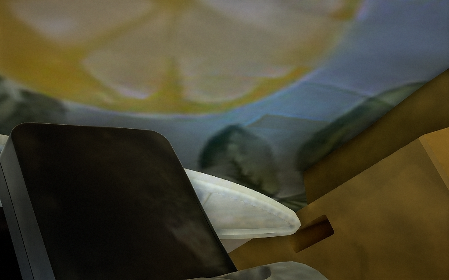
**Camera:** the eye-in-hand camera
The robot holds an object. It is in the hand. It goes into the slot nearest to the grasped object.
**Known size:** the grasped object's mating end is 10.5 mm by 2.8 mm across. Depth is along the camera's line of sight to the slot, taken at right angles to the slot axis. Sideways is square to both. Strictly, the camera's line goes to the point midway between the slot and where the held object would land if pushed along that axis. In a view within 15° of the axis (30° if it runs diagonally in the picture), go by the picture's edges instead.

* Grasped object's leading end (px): (295, 224)
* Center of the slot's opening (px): (309, 234)
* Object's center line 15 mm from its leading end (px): (227, 212)
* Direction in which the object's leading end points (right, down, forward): [0.81, 0.21, 0.55]
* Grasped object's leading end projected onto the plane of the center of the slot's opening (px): (306, 219)
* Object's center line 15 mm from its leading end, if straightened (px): (232, 248)

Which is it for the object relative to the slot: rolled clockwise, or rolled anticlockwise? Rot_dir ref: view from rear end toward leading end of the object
Anticlockwise

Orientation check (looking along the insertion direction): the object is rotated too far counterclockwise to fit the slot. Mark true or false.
True

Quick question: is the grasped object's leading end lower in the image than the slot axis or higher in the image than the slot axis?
Higher

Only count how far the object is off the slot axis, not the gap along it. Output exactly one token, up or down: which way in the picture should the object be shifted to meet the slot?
down
